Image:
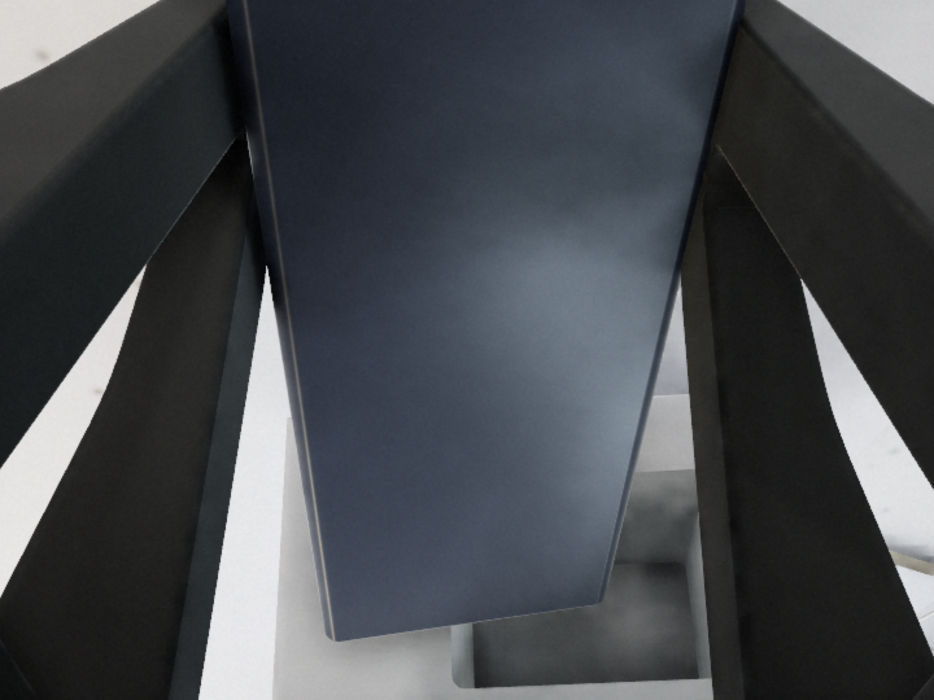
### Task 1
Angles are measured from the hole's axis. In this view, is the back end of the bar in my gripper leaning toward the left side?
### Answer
No
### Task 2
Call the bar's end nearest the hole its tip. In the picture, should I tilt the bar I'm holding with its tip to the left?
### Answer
No
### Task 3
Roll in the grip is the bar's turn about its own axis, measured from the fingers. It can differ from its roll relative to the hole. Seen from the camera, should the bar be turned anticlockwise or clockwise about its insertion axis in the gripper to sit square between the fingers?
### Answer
Clockwise
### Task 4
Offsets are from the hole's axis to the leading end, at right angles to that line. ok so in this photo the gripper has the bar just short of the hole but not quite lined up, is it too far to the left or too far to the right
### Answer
too far to the left
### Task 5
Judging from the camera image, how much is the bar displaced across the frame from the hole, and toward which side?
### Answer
16.2 mm toward the left
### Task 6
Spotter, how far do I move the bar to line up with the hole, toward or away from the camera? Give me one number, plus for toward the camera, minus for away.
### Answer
+6.0 mm
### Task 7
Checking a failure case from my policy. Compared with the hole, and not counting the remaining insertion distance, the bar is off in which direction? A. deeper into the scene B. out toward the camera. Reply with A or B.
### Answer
A
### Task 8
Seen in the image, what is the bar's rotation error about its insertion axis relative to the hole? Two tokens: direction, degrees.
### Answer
anticlockwise 9
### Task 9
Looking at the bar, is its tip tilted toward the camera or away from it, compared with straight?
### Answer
toward
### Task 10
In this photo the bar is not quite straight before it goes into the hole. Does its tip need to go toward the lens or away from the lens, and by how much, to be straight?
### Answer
Away from the lens, 10°
